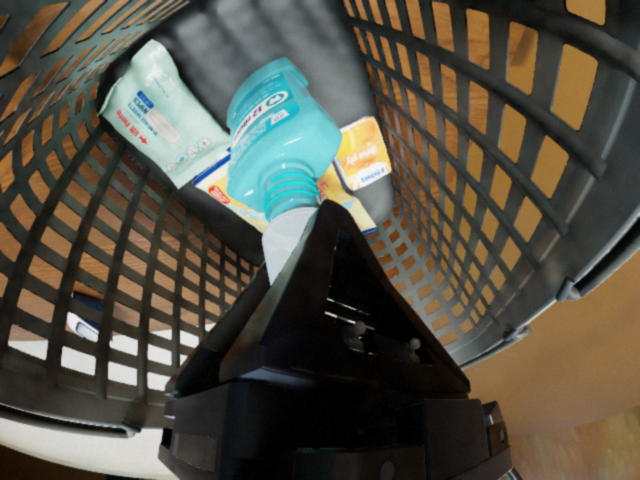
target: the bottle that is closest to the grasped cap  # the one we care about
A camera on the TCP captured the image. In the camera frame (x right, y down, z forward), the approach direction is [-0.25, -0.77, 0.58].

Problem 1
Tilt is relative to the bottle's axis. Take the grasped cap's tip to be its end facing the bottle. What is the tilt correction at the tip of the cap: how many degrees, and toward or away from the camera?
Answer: 6° away from the camera
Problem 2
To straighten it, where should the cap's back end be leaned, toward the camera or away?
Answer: It should be leaned toward the camera.
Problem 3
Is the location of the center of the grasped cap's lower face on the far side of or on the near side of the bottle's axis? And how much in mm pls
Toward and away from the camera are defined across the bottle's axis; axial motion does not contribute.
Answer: Near side, 2.6 mm
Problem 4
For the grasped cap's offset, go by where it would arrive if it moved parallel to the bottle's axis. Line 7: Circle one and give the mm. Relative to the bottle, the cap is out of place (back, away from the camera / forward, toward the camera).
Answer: Forward, toward the camera, 2.6 mm
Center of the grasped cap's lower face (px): [299, 228]
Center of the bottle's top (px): [296, 220]
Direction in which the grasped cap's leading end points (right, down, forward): [-0.24, -0.83, 0.50]
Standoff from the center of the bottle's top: 7.5 mm
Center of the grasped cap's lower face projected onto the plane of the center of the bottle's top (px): [296, 216]
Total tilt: 6 deg
